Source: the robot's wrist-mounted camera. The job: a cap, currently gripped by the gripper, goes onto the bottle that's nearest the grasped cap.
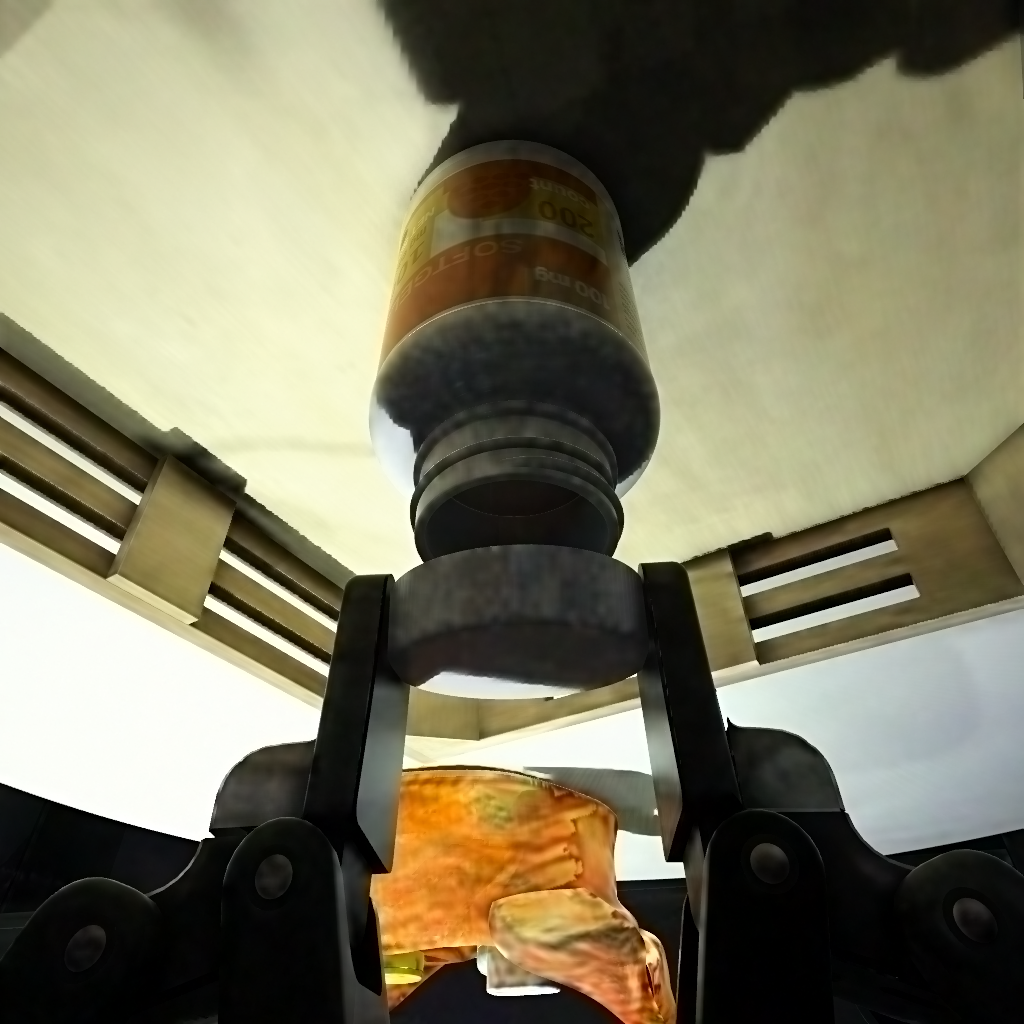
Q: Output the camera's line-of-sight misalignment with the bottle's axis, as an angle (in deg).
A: 52.0
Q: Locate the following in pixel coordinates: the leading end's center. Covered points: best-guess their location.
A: (517, 599)
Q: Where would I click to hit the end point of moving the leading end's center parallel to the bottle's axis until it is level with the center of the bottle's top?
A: (516, 542)
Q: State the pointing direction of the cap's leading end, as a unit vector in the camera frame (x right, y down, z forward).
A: [-0.03, -0.88, 0.48]
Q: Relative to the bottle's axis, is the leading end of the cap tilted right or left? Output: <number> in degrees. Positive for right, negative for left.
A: -1.1
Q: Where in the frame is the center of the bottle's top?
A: (516, 543)
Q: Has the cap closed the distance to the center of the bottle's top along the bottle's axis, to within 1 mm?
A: no
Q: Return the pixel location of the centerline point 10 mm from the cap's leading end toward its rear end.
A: (519, 660)
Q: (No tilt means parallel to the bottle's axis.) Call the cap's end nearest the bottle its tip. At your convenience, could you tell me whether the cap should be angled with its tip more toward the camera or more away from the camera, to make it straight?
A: Away
